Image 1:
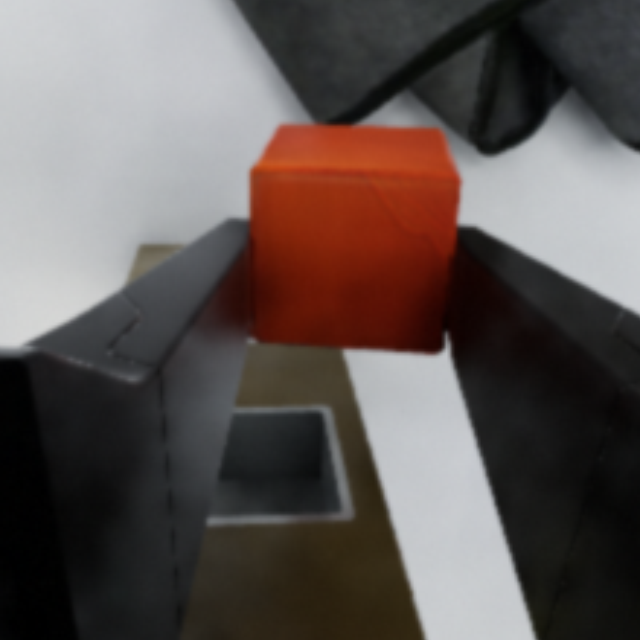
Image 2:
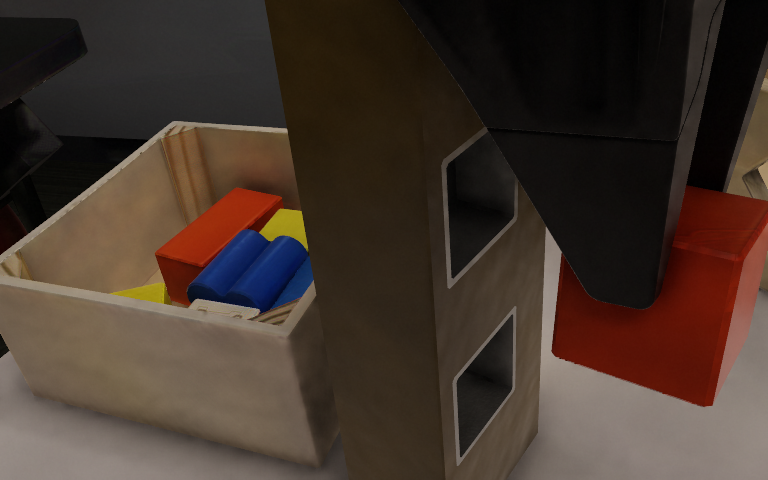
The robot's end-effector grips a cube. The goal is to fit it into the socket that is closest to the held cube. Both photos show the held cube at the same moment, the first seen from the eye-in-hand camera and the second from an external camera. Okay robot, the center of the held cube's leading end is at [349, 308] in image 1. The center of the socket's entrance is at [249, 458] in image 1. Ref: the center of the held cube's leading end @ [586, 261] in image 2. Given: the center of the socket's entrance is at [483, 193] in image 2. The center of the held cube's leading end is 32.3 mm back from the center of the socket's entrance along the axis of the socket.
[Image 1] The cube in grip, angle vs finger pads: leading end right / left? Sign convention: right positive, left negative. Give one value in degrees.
1

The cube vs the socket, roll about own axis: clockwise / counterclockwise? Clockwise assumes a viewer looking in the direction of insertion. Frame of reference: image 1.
Clockwise

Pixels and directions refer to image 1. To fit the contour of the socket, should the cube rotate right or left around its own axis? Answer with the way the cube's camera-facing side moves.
Right

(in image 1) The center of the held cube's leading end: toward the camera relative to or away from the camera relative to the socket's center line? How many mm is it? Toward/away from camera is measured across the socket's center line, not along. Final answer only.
0.8 mm toward

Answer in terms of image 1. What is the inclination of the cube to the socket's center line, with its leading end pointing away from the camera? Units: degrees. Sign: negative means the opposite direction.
2

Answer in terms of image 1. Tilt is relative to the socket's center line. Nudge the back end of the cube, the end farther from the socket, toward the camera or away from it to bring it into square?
Away from it

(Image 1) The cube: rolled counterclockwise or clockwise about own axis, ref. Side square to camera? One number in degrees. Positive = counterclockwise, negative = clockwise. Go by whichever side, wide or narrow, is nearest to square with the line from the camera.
-1

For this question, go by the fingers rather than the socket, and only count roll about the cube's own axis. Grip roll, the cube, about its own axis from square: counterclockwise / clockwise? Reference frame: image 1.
Clockwise

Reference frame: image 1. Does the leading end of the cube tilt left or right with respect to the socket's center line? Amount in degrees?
0°
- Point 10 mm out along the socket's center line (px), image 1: [249, 413]
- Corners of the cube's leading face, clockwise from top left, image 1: [275, 269], [431, 278], [444, 358], [250, 345]
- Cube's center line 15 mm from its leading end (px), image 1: [352, 227]
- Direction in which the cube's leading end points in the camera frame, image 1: [0.00, 0.93, 0.37]
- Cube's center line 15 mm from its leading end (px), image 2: [665, 281]
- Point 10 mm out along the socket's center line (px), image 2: [522, 203]
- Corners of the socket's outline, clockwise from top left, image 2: [446, 165], [515, 109], [514, 217], [451, 280]
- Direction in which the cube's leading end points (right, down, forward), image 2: [-0.81, -0.23, 0.54]
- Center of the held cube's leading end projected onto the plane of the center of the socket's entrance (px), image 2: [444, 220]
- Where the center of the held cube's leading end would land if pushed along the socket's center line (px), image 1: [342, 464]
